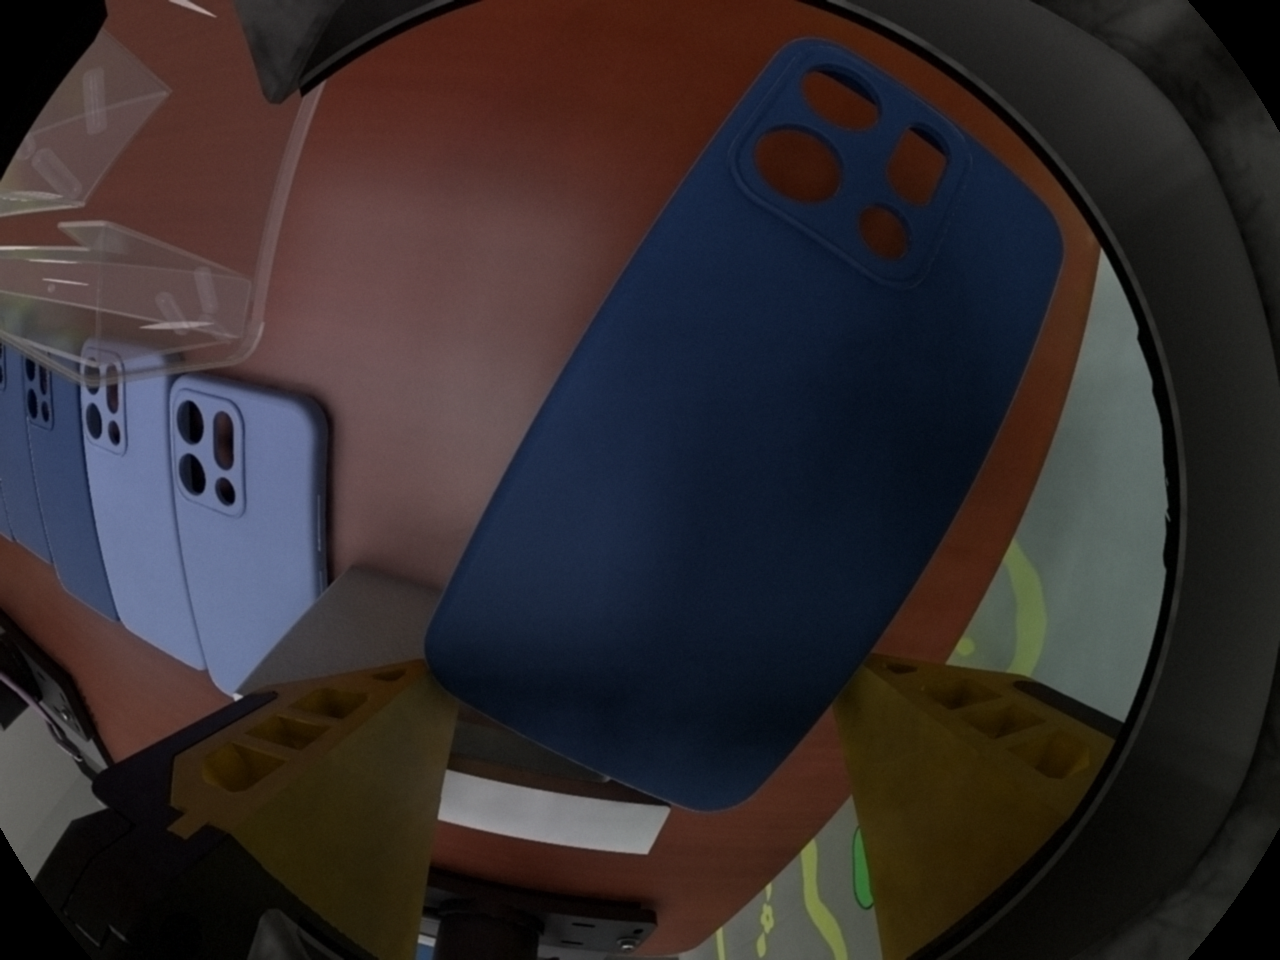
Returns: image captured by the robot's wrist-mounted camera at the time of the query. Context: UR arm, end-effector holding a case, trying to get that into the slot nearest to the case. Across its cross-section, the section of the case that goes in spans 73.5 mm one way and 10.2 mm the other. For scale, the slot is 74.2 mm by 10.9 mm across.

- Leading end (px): (574, 750)
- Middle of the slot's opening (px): (458, 737)
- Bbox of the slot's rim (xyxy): [316, 684, 612, 779]
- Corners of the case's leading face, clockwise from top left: (447, 664), (700, 790), (704, 820), (429, 688)
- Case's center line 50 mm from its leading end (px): (713, 548)
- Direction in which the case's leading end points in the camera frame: [-0.51, 0.85, 0.11]
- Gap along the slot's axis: 16.2 mm
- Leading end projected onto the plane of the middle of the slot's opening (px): (564, 794)
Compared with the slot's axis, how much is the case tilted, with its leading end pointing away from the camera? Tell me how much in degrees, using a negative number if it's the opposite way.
-7
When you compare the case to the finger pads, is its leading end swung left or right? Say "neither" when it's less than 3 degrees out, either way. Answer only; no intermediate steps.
Left
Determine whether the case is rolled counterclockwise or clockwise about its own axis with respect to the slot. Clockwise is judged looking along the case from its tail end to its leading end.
Clockwise
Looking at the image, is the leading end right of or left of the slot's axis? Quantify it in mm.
Right, 25.4 mm
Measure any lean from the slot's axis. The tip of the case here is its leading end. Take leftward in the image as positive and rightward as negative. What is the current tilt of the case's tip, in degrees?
19°
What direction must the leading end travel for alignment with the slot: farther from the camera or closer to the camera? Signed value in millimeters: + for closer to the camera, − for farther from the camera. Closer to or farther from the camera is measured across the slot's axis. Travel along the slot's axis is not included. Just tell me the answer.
-12.6
